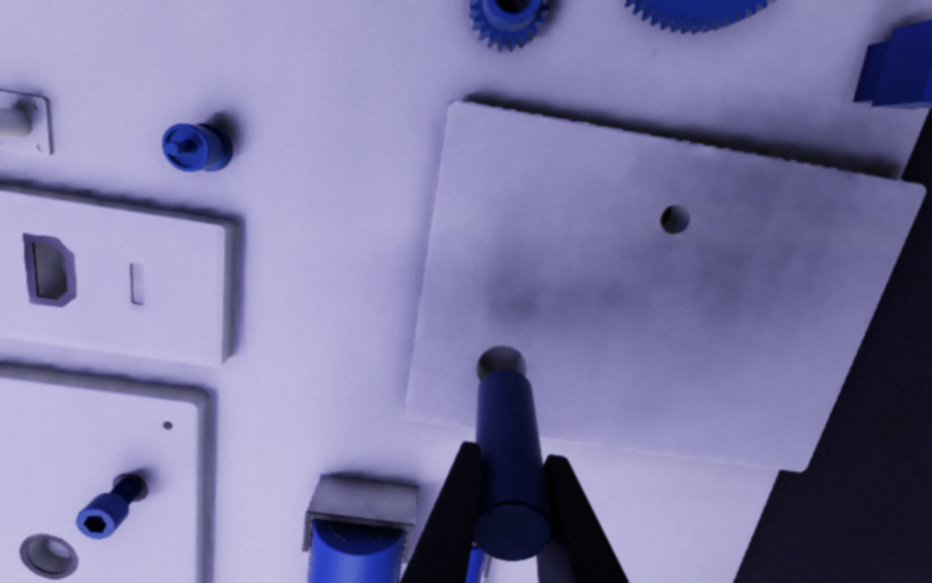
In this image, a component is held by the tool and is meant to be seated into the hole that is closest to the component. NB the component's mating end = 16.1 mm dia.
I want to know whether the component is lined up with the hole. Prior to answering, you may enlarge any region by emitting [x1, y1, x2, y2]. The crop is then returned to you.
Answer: [380, 293, 670, 583]
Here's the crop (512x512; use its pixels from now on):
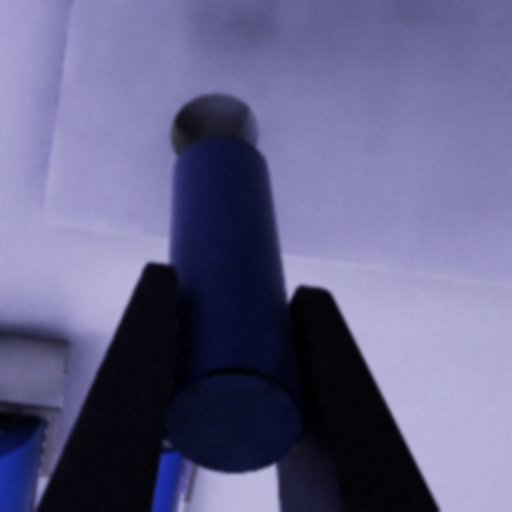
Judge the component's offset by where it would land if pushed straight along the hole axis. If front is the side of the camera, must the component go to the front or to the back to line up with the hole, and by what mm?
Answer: To the back, 4 mm.
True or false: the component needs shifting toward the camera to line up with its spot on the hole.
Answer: False
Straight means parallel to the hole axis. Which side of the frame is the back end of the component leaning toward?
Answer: Left
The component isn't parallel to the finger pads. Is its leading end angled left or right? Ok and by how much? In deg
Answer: right, 2°
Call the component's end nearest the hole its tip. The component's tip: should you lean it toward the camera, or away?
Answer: away
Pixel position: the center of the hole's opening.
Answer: (215, 134)
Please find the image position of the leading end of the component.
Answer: (220, 175)
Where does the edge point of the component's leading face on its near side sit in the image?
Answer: (212, 134)
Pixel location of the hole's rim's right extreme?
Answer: (258, 125)
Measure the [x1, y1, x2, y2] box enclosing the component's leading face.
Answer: [172, 133, 269, 215]
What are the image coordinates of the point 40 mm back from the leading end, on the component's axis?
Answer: (230, 360)
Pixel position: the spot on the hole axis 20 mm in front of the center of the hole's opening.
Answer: (225, 186)
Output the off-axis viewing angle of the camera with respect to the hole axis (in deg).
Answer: 27°
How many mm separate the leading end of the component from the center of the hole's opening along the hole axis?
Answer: 23 mm
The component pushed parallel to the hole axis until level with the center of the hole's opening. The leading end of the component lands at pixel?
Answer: (209, 117)
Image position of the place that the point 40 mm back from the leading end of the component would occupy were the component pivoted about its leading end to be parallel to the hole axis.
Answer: (252, 337)
